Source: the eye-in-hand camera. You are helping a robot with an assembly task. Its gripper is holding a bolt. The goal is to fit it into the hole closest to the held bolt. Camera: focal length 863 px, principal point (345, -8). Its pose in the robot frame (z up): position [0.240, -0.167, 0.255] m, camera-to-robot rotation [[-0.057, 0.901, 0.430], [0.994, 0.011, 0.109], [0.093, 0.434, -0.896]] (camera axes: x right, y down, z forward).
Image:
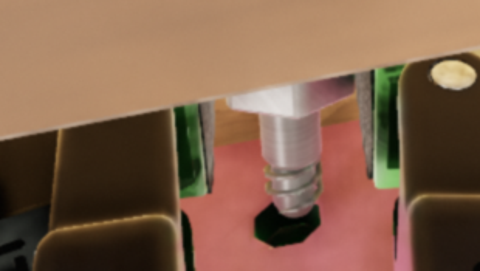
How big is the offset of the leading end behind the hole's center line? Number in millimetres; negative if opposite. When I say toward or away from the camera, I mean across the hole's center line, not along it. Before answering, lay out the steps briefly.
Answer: Leading end at (295, 209), hole at (286, 217)
Gap along the axis ≈ 1.9 mm
Pushed straight in, it lands at (297, 217)
Its miss has a component of 2.8 px toward the viewer
Scale that way ≈ 4.02 px/mm
Offset = 2.8 / 4.02 = 0.7 mm
=> -0.7

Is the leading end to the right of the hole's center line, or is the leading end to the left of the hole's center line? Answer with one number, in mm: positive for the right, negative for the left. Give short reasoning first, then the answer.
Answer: Leading end at (295, 209), hole at (286, 217)
Gap along the axis ≈ 1.9 mm
Pushed straight in, it lands at (297, 217)
Its miss has a component of 11.0 px to the right
Scale that way ≈ 5.92 px/mm
Offset = 11.0 / 5.92 = 1.9 mm
=> +1.9

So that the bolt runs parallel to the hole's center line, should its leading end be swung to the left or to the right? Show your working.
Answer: Leading end at (295, 209)
20 mm back along its center line: (289, 104)
If it were straight, that would be at (272, 114)
The difference has a component of 19.2 px to the right
At about 6.31 px/mm, that's 19.2 / 6.31 = 3.0 mm
Its back end leans asin(3.0 / 20) = 9° that way, so its leading end points to the left
=> Right

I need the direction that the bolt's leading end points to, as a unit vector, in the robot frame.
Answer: [0.99, 0.08, 0.08]

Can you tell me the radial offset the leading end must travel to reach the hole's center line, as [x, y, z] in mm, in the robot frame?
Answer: [0.4, -1.9, -0.5]

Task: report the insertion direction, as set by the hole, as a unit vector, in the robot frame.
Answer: [0.98, 0.22, -0.03]

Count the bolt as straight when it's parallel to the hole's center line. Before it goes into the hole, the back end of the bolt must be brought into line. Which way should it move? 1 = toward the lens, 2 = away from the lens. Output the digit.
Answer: 1
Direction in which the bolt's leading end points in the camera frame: [0.03, 0.93, 0.36]
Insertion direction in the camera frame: [0.16, 0.87, 0.47]
